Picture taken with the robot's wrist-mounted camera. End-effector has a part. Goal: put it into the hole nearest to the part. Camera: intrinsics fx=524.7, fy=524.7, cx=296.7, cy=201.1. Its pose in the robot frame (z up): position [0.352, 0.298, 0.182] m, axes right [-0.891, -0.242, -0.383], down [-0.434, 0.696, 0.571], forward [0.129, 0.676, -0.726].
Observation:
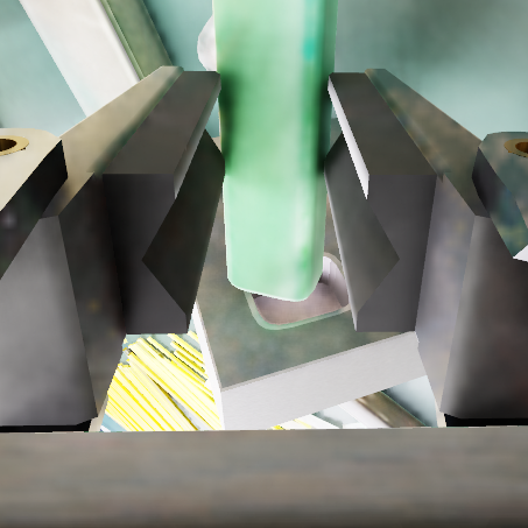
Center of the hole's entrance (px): (299, 288)
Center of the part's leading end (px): (276, 279)
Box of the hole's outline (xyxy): [243, 252, 359, 330]
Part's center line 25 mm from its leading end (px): (276, 191)
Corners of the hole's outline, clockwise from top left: (243, 273), (328, 252), (359, 304), (265, 330)
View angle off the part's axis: 52.7°
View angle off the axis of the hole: 41.7°
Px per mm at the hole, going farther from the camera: 2.8
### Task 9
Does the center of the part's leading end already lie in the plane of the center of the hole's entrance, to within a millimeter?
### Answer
No
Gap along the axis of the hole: 8 mm
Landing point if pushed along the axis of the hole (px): (275, 299)
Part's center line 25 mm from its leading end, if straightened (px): (276, 201)
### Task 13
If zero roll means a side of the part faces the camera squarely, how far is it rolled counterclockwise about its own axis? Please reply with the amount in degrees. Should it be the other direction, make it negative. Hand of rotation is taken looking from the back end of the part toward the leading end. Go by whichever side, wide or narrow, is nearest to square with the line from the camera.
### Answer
-20.2
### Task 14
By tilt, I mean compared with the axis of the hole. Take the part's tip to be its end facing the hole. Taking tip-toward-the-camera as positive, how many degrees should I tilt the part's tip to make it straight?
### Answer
-10.1 degrees
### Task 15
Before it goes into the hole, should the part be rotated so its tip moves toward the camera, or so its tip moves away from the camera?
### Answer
It should be rotated so its tip moves away from the camera.
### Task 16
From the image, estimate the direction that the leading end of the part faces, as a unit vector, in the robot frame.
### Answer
[-0.30, 0.94, 0.16]
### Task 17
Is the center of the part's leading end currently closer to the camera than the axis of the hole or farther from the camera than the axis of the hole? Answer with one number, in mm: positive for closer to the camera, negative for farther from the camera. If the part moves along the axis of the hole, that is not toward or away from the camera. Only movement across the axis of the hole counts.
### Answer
4
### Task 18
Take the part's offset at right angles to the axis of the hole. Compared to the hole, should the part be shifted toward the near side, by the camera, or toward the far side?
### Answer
Toward the far side, 4 mm.
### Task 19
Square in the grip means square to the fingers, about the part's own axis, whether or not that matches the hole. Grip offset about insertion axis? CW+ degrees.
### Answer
+20.1°
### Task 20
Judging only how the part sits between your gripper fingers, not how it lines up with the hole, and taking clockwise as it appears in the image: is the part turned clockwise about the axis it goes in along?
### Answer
Yes
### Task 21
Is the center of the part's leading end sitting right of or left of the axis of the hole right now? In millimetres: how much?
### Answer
6 mm left
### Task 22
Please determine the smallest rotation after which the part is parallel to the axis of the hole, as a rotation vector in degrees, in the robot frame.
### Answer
[-9, -2, -4]
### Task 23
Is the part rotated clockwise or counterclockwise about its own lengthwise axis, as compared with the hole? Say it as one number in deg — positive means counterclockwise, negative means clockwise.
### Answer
-38.8
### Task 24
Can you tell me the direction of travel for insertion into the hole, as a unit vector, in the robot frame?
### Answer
[-0.23, 0.97, 0.00]
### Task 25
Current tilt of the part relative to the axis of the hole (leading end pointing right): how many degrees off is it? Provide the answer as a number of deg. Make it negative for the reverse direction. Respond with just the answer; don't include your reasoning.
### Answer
0.5
